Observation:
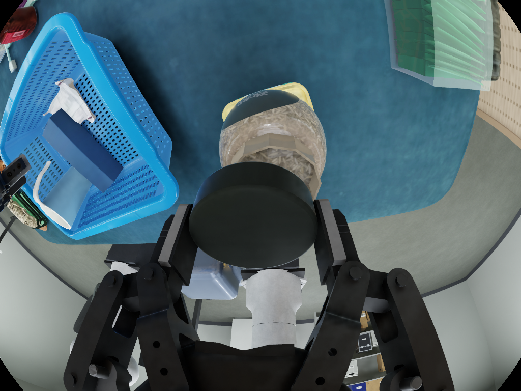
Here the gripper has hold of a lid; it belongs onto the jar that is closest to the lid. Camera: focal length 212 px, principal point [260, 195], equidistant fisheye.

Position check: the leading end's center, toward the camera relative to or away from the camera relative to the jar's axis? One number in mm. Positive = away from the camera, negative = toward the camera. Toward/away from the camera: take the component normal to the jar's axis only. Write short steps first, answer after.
Leading end at [254, 209], jar at [274, 187]
Gap along the axis ≈ 16.9 mm
Pushed straight on, it lands at [255, 189]
Its miss has a component of 2.2 px away from the camera
Scale that way ≈ 1.29 px/mm
Offset = 2.2 / 1.29 = 1.7 mm
=> +1.7
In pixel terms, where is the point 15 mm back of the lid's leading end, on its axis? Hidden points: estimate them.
[253, 231]
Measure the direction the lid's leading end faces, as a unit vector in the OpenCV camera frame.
[0.01, -0.67, 0.75]
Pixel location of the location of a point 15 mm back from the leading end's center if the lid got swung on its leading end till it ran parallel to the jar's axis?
[252, 230]
